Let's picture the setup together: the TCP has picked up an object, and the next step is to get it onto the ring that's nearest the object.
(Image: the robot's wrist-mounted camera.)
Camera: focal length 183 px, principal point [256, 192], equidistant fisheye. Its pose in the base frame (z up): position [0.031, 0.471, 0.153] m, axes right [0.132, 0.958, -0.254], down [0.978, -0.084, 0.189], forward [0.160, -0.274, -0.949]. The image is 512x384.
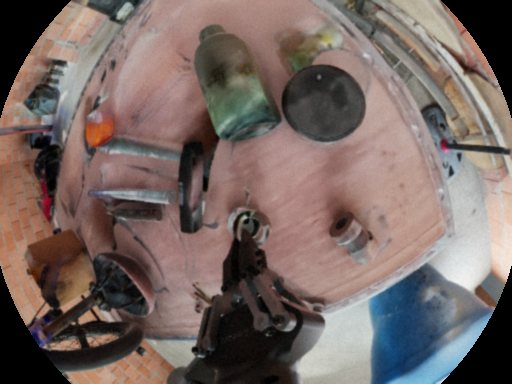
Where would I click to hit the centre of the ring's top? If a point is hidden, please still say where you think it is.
[242, 225]
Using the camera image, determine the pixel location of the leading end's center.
[253, 226]
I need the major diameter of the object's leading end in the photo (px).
37 px
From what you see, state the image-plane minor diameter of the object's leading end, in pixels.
33 px
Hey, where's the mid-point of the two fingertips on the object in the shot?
[240, 231]
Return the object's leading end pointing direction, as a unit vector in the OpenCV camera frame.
[0.27, -0.10, 0.96]
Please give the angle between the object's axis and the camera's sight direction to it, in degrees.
23.3°
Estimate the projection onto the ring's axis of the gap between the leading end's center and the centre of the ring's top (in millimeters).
5.5 mm
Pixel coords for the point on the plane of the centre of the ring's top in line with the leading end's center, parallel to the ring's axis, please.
[255, 225]
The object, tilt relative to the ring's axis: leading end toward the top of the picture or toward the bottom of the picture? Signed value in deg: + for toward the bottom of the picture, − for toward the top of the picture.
+5.1
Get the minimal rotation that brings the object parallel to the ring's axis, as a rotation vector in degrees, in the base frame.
[0, 5, 0]
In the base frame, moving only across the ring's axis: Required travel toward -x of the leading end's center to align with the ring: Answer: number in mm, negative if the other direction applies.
-0.1
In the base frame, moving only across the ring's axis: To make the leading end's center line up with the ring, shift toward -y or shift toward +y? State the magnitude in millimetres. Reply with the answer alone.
-y, 14.1 mm
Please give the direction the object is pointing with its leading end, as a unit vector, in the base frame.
[0.09, 0.00, -1.00]
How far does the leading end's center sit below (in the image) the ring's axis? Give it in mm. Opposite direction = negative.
-2.1
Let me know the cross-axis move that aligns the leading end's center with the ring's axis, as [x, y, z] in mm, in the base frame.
[0.1, -14.1, 0.0]
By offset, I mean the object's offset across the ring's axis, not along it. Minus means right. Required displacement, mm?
14.0 mm
